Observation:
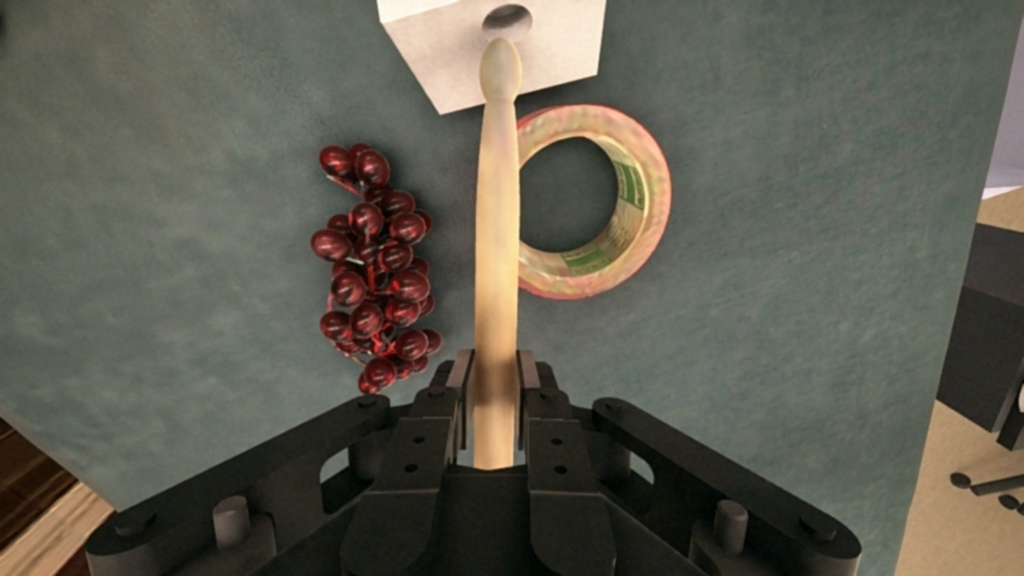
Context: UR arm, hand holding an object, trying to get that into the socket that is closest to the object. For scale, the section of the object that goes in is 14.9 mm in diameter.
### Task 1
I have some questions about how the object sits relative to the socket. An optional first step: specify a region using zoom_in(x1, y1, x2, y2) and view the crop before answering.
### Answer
zoom_in(390, 0, 610, 220)
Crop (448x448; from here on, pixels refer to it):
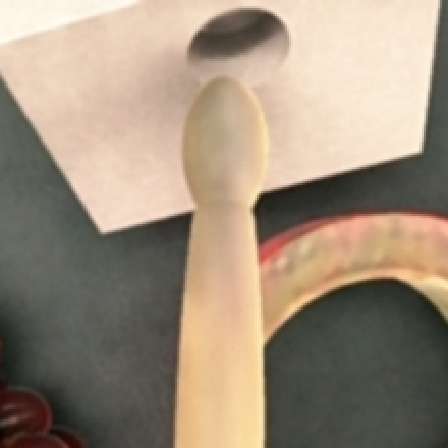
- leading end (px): (225, 78)
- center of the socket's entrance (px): (238, 52)
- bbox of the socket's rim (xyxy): [187, 7, 290, 91]
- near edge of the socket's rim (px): (231, 10)
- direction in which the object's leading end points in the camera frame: [0.02, -0.99, -0.17]
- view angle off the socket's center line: 51°
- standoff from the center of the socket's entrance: 4.6 mm
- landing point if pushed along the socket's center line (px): (221, 53)
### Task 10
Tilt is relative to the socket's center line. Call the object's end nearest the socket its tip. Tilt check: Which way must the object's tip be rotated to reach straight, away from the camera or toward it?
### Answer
The tip must be rotated 14° away from the camera.
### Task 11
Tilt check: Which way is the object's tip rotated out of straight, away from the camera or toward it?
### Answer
The tip is rotated 14° toward the camera.
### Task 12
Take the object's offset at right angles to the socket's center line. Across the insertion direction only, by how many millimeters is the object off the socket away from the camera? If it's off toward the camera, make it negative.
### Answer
-0.8 mm
